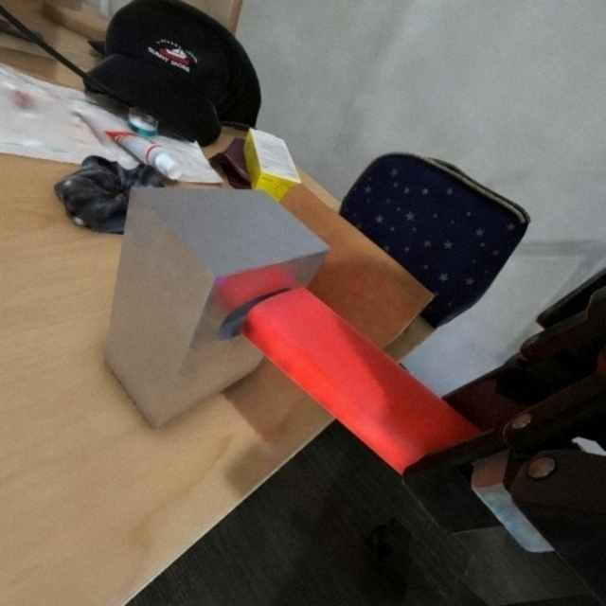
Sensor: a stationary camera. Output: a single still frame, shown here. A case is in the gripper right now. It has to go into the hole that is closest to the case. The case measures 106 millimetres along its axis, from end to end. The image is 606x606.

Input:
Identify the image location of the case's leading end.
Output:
[276, 309]
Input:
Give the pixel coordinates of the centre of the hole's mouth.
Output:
[259, 312]
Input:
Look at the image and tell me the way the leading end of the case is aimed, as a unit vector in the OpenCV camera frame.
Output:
[-0.73, -0.58, 0.36]
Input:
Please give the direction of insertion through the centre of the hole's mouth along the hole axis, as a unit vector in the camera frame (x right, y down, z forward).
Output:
[-0.69, -0.67, 0.28]
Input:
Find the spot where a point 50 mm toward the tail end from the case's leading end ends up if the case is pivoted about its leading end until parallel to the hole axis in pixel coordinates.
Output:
[357, 391]
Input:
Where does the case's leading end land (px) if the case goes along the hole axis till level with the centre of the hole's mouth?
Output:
[270, 303]
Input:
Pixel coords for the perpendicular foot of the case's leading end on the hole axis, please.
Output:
[265, 318]
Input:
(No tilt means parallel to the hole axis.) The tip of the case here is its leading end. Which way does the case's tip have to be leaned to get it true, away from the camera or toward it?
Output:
Toward
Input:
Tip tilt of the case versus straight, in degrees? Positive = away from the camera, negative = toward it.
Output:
+6°
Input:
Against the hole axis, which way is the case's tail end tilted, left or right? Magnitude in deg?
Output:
right, 5 deg
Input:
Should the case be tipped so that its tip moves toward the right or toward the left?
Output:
Its tip should move toward the right.
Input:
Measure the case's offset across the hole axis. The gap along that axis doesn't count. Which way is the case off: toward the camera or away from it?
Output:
Away from the camera, 2.2 mm.
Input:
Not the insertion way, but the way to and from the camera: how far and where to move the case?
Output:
2.2 mm closer to the camera
